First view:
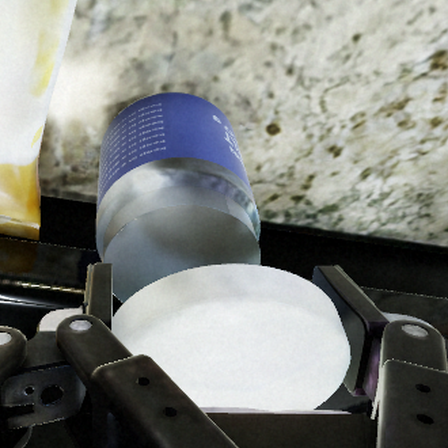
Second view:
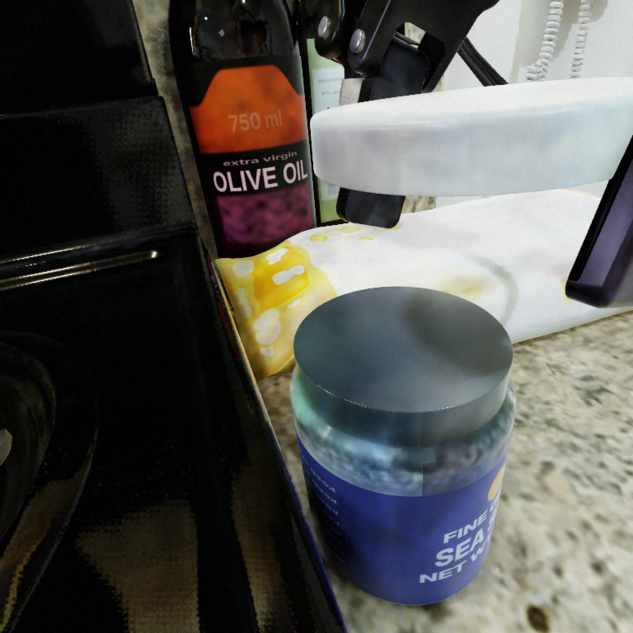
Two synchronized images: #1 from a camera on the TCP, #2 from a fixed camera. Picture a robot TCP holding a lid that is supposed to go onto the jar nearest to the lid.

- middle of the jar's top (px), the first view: (180, 268)
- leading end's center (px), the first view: (219, 344)
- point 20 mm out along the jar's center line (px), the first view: (186, 309)
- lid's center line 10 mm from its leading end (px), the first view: (224, 374)
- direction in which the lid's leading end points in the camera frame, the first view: [0.03, -0.66, 0.75]
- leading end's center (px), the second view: (463, 155)
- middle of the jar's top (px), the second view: (397, 332)
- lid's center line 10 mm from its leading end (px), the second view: (467, 103)
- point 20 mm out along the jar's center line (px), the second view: (398, 266)
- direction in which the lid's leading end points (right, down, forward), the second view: [0.11, 0.85, 0.52]
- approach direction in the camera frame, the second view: [0.09, 0.85, 0.51]
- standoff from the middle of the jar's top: 44 mm
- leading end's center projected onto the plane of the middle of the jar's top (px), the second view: (446, 325)
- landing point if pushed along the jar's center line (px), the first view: (200, 242)
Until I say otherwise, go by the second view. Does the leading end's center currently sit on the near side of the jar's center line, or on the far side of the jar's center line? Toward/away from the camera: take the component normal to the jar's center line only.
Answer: far side
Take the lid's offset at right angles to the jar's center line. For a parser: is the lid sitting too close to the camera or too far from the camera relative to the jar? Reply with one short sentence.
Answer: It is too far from the camera.
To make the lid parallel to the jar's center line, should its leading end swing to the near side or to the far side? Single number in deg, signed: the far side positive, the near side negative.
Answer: -0.9
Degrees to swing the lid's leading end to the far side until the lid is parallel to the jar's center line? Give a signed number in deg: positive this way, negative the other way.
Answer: -0.9
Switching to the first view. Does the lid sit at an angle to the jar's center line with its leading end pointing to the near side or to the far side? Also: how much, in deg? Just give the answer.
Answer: 1.1° to the near side
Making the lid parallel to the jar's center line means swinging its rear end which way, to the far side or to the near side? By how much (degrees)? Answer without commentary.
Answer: 1.1° to the near side
